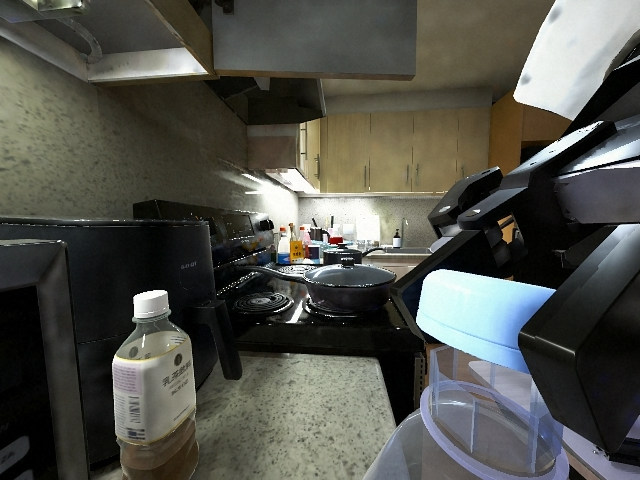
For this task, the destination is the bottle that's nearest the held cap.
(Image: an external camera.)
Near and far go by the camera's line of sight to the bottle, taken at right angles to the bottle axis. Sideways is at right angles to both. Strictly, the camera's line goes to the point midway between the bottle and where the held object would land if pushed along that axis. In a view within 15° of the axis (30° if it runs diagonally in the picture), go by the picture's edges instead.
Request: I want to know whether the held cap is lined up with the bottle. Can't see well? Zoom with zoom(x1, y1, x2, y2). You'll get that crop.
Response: zoom(390, 260, 610, 480)
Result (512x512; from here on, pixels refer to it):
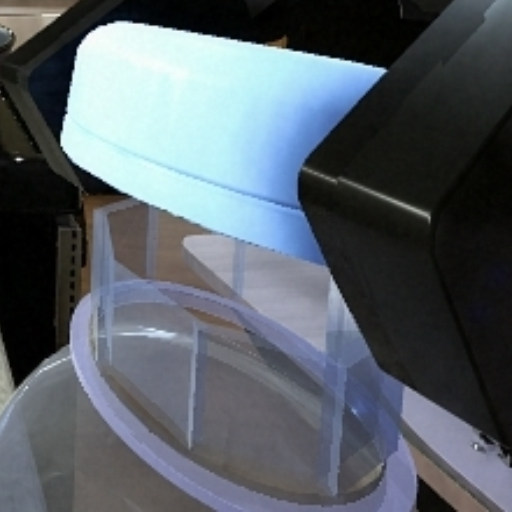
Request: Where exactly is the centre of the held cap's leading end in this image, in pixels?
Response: (218, 190)
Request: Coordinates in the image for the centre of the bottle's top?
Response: (224, 258)
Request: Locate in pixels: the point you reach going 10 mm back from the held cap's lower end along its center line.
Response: (232, 100)
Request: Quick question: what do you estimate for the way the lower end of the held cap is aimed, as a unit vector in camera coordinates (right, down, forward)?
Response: [-0.18, 0.98, -0.03]
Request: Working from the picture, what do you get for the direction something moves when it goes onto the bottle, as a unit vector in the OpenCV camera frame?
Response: [0.01, 1.00, 0.08]
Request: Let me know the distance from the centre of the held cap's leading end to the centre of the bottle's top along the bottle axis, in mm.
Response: 7.5 mm
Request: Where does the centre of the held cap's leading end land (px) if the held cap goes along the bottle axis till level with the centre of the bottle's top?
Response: (215, 254)
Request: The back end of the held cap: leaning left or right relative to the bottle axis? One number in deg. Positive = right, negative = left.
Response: 5
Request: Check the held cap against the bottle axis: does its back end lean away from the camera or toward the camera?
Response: Away
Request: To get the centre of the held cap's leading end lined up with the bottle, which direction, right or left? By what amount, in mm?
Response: Right, 0.9 mm
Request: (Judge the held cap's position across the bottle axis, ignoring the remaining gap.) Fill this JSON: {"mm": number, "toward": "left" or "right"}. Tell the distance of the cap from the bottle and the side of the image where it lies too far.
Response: {"mm": 0.9, "toward": "left"}
